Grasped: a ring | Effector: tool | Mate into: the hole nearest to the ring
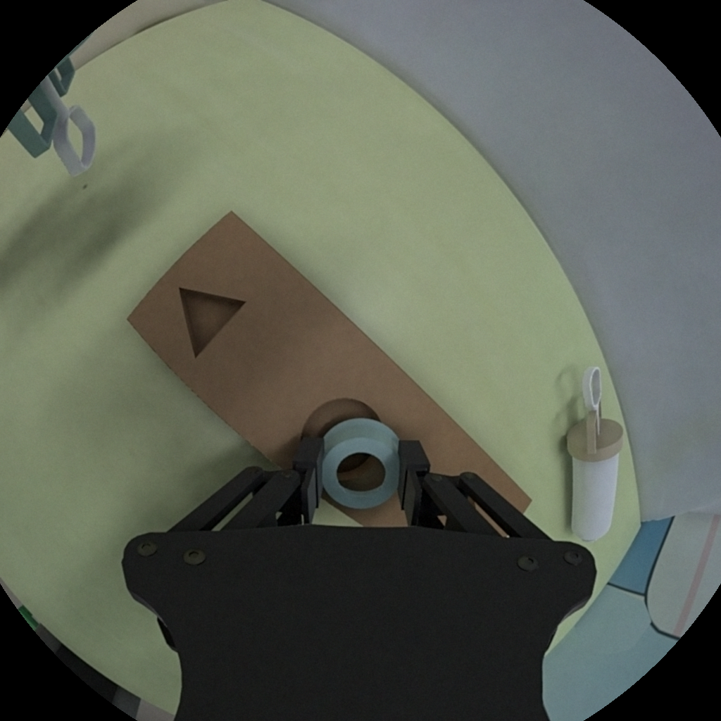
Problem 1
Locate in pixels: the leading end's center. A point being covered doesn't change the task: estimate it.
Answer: (360, 459)

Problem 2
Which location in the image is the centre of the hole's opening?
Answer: (343, 440)

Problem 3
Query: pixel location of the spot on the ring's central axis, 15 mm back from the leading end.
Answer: (361, 474)

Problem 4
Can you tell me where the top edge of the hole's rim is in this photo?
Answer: (343, 397)

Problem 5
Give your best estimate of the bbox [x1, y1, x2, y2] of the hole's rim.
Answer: [300, 398, 384, 480]

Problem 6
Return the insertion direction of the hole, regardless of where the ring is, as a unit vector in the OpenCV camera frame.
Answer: [-0.26, 0.03, 0.96]

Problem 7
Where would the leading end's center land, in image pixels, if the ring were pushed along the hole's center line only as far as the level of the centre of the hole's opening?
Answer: (356, 455)

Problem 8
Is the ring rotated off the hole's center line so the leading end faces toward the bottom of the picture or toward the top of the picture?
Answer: up

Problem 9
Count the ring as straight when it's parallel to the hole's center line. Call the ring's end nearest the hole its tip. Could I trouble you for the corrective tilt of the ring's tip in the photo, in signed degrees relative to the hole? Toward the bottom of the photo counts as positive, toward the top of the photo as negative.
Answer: +4°

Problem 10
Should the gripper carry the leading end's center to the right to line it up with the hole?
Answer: no

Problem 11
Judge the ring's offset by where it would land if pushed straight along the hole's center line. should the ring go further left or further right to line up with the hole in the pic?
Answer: further left

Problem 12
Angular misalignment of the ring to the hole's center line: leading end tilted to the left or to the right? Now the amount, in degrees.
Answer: right, 15 degrees

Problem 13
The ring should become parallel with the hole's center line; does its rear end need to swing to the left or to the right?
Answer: right

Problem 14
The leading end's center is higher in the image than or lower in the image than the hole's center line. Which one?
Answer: lower

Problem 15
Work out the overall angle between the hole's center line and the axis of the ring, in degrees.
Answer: 16 degrees
